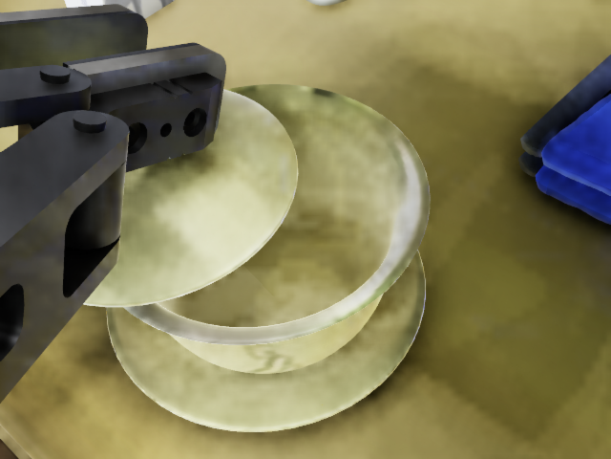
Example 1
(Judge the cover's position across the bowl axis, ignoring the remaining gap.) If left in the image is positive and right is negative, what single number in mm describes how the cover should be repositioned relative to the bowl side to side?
-24.8 mm

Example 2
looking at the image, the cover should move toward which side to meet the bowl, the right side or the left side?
the right side

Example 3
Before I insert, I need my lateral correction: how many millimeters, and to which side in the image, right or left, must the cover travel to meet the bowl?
24.8 mm, right

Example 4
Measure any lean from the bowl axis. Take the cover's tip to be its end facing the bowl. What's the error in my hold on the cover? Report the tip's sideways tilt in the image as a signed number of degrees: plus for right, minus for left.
2°

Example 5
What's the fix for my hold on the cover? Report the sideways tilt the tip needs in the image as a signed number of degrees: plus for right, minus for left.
-2°
